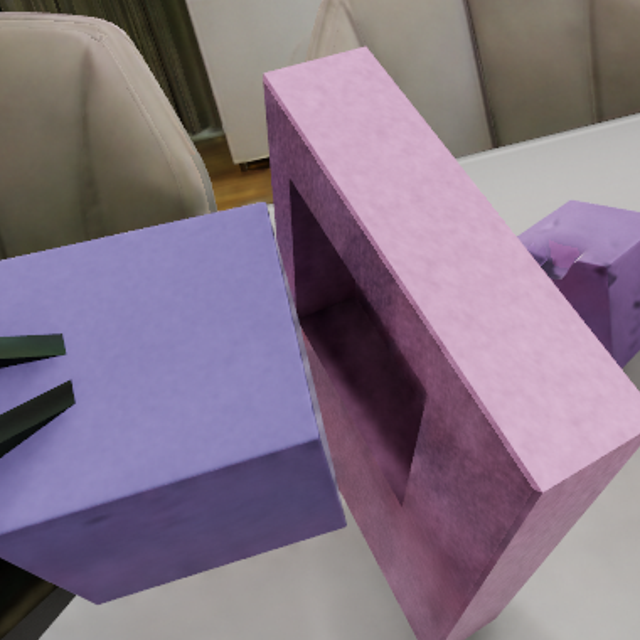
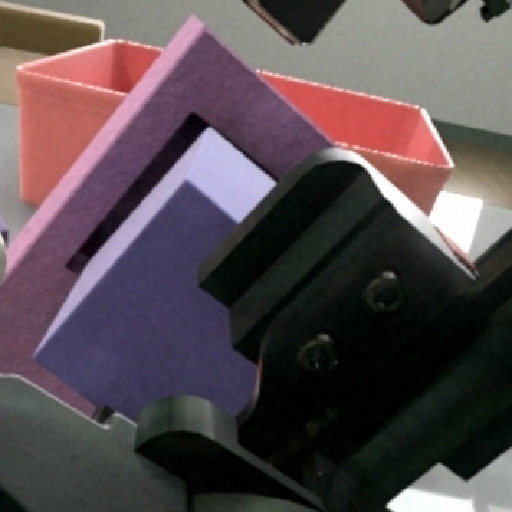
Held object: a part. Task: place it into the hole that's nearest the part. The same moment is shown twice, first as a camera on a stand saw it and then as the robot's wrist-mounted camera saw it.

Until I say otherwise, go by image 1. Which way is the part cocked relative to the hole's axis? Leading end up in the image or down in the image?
down
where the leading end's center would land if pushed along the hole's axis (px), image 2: (215, 244)
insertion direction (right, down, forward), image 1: [0.84, -0.35, 0.41]
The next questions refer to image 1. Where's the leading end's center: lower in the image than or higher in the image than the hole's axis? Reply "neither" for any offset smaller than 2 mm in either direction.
neither
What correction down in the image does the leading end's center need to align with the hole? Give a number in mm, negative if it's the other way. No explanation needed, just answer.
-1
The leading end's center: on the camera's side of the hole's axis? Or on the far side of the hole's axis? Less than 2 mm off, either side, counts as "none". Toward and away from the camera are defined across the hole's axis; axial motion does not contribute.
camera's side
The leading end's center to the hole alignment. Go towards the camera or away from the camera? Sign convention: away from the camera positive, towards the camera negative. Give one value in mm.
3
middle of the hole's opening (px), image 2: (207, 246)
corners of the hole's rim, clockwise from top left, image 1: (288, 172), (428, 395), (401, 507), (296, 319)
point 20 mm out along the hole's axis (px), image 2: (217, 273)
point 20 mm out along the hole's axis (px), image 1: (271, 383)
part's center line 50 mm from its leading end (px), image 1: (86, 429)
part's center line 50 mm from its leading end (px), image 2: (205, 331)
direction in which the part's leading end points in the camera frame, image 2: [0.06, -0.38, 0.92]
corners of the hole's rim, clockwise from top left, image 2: (195, 106), (342, 228), (217, 364), (63, 266)
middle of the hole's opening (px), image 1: (348, 349)
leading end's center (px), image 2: (221, 259)
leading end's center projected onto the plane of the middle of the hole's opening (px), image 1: (351, 350)
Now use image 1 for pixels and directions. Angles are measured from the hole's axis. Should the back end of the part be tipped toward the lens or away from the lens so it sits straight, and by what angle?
Toward the lens, 11.9°
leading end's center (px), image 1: (308, 369)
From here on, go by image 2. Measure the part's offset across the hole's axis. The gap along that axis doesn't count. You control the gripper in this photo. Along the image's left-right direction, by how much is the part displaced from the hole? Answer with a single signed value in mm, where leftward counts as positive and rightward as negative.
-3 mm
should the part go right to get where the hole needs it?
no
